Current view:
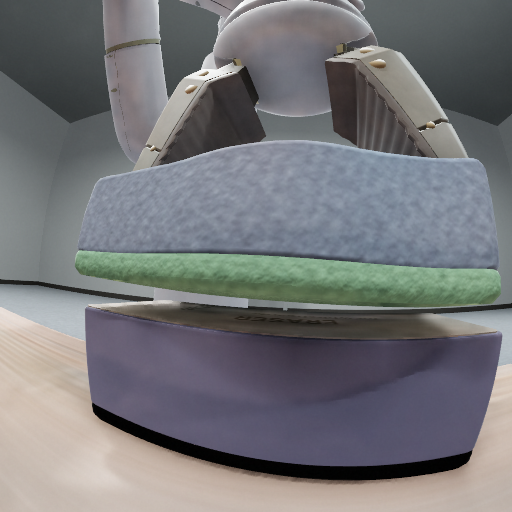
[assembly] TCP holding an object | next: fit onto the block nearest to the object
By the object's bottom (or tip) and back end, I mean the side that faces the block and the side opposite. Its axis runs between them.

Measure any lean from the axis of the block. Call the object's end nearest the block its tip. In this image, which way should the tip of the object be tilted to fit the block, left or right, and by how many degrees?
Right, 2 degrees
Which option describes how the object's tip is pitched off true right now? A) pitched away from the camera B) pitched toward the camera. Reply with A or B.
B
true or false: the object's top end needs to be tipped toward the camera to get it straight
true
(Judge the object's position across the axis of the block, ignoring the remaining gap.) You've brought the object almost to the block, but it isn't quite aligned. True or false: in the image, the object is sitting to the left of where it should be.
True
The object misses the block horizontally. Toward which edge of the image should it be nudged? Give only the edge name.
right
